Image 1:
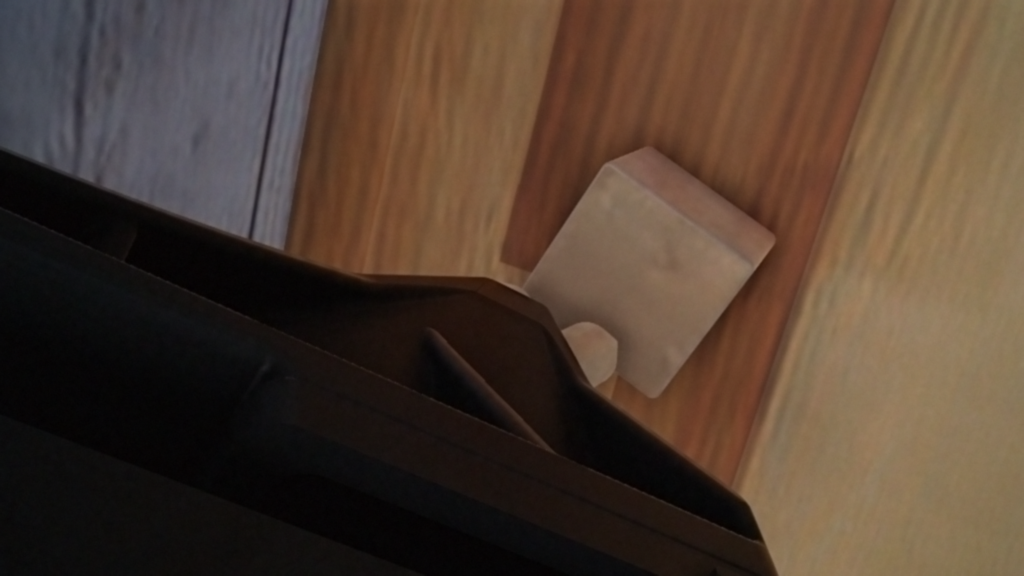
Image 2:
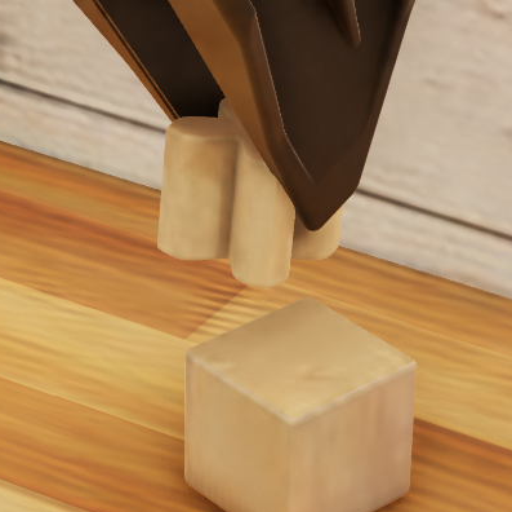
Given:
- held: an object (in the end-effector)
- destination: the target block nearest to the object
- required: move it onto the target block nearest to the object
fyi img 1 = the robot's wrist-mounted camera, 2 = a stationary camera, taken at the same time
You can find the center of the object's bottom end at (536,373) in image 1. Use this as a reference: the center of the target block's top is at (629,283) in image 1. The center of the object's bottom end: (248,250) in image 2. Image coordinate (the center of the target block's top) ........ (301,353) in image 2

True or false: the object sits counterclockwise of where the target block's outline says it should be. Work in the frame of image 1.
True.
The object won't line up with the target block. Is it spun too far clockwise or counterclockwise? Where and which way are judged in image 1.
It's spun 16° too far counterclockwise.
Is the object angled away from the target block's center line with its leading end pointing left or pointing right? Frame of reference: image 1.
right
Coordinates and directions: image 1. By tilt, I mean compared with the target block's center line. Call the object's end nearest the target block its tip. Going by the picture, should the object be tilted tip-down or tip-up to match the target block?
tip-up
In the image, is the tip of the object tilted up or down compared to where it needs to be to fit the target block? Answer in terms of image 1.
down
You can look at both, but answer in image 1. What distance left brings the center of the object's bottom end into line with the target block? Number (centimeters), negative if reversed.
-1.25
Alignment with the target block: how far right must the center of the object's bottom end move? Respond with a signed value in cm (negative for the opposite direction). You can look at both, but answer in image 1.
1.25
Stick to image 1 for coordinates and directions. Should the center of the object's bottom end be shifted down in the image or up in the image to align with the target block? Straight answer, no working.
up
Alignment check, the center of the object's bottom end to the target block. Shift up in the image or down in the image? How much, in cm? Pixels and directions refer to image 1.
1.38 cm up
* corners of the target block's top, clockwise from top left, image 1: (605,159), (756,268), (652,404), (513,298)
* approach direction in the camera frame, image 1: [0.35, -0.21, 0.91]
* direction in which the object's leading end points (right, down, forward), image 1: [0.45, -0.16, 0.88]
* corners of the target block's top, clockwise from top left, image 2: (181,347), (309,291), (420,358), (292,420)
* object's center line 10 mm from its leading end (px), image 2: (252,200)
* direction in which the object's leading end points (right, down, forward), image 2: [-0.13, 0.88, 0.46]
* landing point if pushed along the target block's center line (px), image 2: (247,305)
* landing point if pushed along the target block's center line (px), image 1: (558,354)
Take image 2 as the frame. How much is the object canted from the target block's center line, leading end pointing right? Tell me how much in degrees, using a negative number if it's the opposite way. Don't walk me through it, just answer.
-4
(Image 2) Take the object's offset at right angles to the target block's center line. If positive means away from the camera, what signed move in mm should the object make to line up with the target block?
-15.7 mm
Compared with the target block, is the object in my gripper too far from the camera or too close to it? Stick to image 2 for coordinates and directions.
It's too far from the camera.
